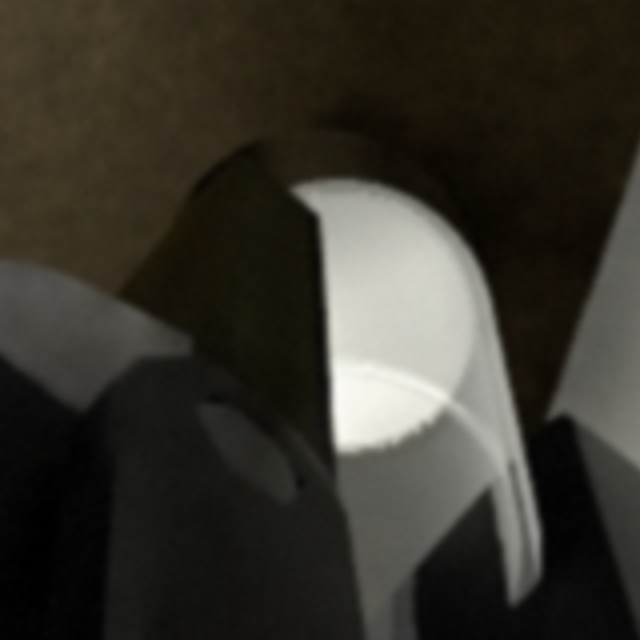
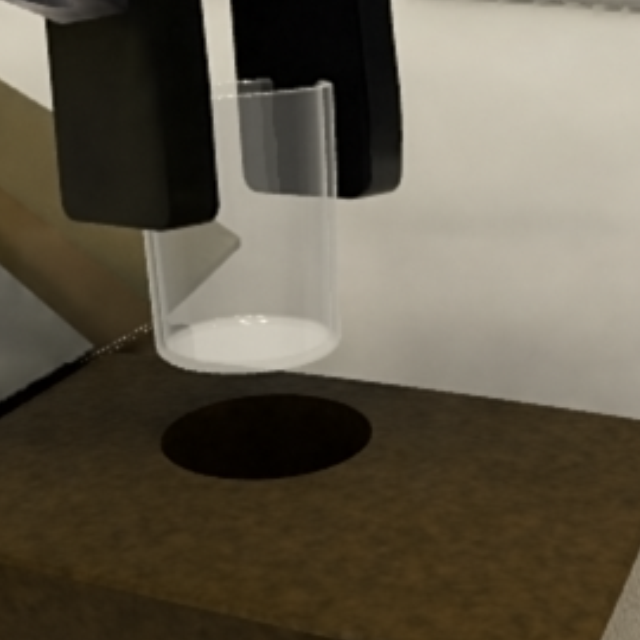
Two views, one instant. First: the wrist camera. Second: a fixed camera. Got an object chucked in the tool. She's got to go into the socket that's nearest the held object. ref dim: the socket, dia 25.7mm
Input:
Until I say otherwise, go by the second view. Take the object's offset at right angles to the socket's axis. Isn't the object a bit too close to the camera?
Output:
No

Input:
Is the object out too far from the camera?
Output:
Yes

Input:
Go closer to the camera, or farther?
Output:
Closer.

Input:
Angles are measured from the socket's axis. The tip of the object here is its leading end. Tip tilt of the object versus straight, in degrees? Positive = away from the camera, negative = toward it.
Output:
-3°

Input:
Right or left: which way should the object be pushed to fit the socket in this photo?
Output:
It should be pushed to the right.

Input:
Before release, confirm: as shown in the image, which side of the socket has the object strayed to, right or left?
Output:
Left
